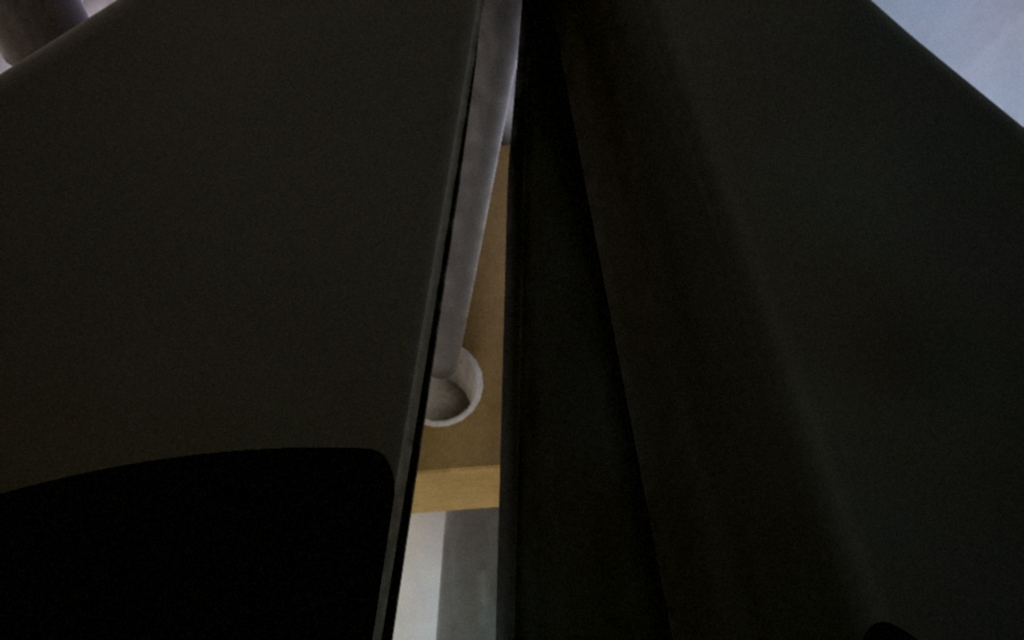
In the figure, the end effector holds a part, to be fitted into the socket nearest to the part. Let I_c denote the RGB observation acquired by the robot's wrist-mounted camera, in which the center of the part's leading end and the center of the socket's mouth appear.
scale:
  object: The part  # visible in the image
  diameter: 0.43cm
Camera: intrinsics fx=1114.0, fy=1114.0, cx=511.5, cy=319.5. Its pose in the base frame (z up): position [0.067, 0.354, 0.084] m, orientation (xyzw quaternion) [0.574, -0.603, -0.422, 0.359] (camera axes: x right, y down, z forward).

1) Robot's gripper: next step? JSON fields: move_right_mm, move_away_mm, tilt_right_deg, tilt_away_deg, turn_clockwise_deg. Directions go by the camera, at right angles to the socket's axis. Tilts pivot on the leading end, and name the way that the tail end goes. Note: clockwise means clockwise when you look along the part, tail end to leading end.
{"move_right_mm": -0.2, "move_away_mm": -2.3, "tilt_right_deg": -1, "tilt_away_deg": -1, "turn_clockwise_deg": 0}
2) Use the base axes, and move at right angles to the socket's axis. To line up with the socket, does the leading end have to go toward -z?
no
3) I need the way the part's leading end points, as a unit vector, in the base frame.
[-0.98, 0.20, 0.02]
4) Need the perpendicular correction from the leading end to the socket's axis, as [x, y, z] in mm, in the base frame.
[0.0, 0.2, 2.3]
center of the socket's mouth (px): (437, 382)
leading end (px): (440, 362)
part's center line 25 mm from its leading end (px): (454, 273)
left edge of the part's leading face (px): (422, 360)
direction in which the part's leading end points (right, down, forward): [-0.11, 0.40, 0.91]
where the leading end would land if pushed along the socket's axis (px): (440, 365)
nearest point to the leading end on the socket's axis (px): (437, 380)
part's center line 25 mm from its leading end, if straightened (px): (449, 278)
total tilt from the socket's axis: 1.7 degrees
